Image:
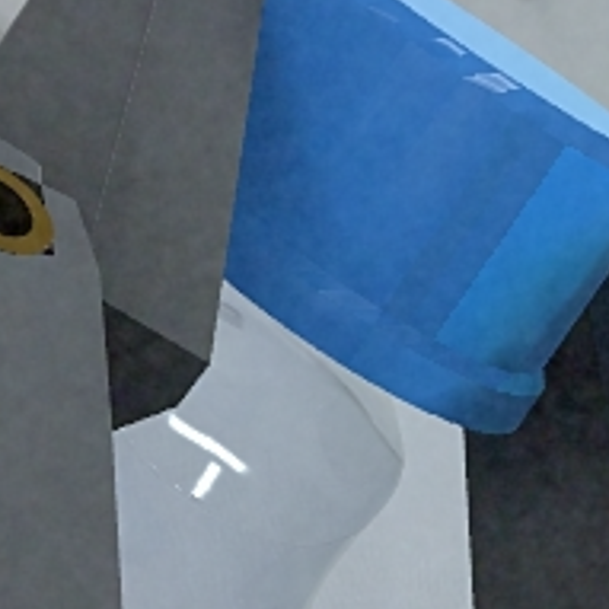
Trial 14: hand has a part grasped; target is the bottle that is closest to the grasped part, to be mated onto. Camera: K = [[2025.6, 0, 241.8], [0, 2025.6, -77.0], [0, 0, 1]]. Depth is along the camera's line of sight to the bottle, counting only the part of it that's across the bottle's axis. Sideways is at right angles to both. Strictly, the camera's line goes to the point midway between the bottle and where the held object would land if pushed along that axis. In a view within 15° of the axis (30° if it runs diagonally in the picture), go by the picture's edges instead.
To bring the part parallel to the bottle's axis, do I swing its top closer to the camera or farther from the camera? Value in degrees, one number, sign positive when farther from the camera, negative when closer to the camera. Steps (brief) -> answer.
If it were straight, the part would be seen about 56° from end-on
It's seen about 77° from end-on
Its top leans 77 - 56 = 21° farther from the camera, so its lower end points closer to the camera
=> -21
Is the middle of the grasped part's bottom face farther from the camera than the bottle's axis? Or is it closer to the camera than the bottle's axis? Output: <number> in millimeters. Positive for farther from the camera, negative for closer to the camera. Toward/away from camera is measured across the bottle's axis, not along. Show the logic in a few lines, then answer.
Lower end at (324, 286), bottle at (247, 377)
Gap along the axis ≈ 6.7 mm
Pushed straight on, it lands at (277, 346)
Its miss has a component of 42.4 px farther from the camera
Scale that way ≈ 8.55 px/mm
Offset = 42.4 / 8.55 = 5.0 mm
=> 5.0
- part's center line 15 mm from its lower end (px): (442, 112)
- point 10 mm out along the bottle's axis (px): (320, 284)
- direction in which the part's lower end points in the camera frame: [-0.55, 0.83, 0.10]
